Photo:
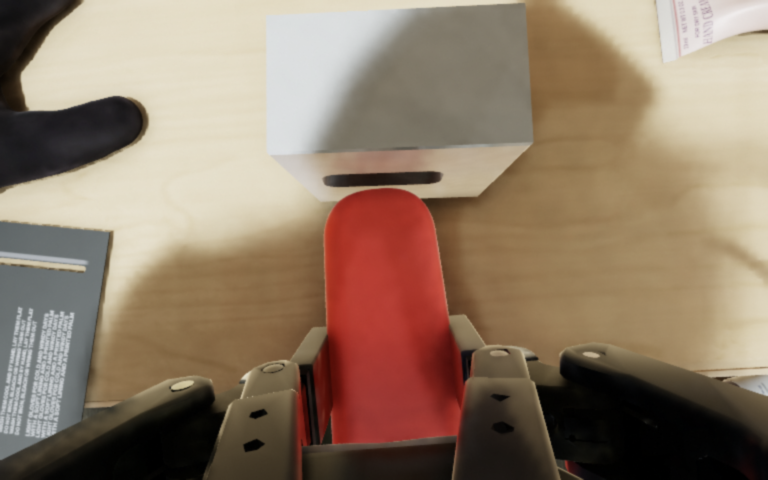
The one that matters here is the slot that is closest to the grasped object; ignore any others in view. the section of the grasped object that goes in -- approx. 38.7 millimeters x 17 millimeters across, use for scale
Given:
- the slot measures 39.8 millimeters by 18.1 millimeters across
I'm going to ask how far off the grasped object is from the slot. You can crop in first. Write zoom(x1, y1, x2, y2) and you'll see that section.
zoom(110, 40, 550, 480)
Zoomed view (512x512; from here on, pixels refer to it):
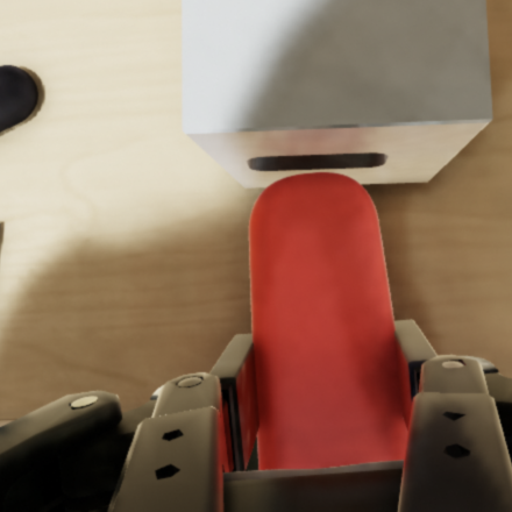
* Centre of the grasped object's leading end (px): (309, 176)
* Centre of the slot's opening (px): (316, 162)
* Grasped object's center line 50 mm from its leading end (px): (325, 351)
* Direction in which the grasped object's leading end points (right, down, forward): [-0.10, -0.99, 0.08]
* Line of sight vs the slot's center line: 77°
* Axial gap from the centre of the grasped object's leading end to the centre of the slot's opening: 3.5 mm
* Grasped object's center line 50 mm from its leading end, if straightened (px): (313, 352)
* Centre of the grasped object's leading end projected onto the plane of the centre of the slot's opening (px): (308, 164)
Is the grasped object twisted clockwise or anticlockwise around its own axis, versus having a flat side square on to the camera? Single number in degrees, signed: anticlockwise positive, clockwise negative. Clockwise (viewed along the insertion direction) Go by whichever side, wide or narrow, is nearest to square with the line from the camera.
3
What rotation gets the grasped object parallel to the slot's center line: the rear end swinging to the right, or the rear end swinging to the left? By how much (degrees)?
Left, 4°
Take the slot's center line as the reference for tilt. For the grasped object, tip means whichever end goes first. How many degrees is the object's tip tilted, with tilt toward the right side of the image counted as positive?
-4°
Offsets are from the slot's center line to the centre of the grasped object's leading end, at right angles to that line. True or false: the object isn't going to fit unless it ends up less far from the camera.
True
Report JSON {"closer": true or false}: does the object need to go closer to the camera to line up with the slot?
{"closer": true}
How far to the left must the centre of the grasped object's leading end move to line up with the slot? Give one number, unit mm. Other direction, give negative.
-2.2
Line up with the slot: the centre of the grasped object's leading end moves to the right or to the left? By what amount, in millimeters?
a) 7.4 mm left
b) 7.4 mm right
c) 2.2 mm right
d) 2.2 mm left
c
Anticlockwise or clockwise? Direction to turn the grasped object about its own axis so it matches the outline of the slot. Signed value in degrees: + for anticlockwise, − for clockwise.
-1
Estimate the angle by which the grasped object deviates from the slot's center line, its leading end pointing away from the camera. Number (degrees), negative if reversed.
0
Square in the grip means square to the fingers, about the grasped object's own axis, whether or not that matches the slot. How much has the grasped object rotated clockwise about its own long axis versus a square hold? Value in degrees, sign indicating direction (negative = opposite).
-1
